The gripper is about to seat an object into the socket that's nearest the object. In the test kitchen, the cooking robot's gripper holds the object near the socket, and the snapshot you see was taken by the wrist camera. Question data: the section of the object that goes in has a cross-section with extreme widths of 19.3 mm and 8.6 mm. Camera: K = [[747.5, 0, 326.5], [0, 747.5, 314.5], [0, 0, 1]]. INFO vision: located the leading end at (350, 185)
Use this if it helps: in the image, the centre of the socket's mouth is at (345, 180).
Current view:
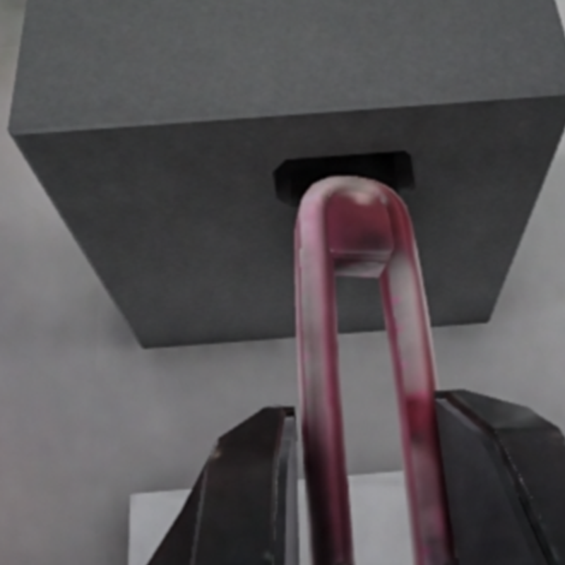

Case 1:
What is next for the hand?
Turn the object 13° counterclockwise, as seen from its back end. Then slide it straight in.
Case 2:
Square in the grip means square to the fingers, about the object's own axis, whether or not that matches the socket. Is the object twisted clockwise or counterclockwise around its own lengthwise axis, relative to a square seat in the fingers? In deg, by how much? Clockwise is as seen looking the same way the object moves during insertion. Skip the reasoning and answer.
Clockwise, 14°
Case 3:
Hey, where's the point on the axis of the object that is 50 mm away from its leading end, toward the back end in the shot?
(376, 478)
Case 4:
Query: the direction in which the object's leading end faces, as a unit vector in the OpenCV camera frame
[-0.06, -0.89, 0.46]
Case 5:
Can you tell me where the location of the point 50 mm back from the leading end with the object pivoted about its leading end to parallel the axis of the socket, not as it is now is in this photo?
(380, 479)
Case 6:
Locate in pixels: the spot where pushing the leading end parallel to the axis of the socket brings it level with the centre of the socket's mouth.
(349, 179)
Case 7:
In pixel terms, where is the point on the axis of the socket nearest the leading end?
(346, 186)
